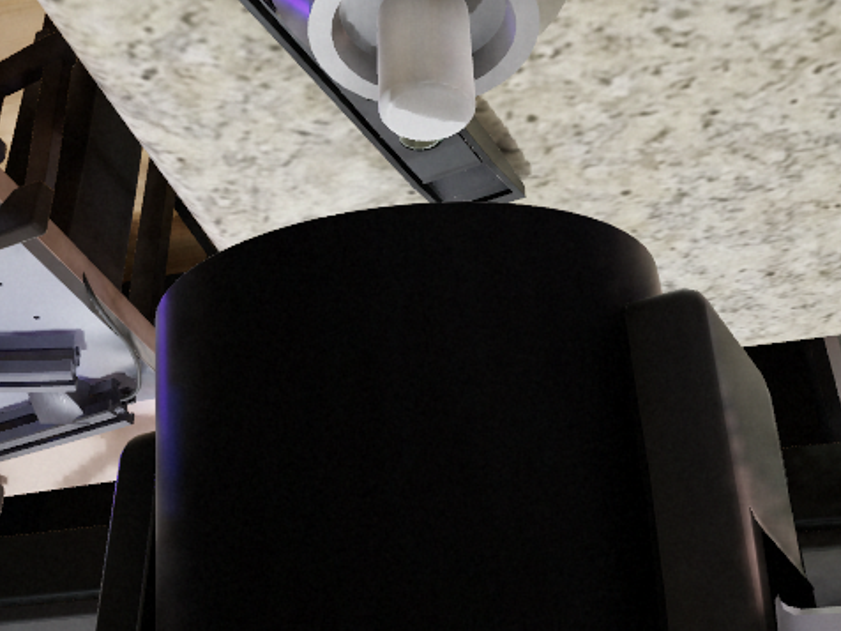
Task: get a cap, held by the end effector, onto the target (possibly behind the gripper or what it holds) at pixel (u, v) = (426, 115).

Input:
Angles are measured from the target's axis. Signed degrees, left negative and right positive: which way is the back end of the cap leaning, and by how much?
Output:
+4°
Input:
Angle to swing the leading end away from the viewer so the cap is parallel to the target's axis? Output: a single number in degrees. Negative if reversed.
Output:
9
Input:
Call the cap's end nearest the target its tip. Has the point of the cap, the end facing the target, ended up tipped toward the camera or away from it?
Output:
Toward the camera
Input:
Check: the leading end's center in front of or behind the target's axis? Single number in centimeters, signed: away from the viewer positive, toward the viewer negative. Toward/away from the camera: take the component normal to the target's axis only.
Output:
-0.5
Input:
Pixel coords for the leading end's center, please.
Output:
(406, 311)
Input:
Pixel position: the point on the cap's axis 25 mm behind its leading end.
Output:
(434, 560)
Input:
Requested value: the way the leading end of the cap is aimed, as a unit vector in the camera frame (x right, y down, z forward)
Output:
[-0.09, -0.89, 0.44]
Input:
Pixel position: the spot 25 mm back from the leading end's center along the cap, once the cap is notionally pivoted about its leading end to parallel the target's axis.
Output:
(412, 550)
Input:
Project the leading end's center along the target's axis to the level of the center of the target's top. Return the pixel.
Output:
(400, 91)
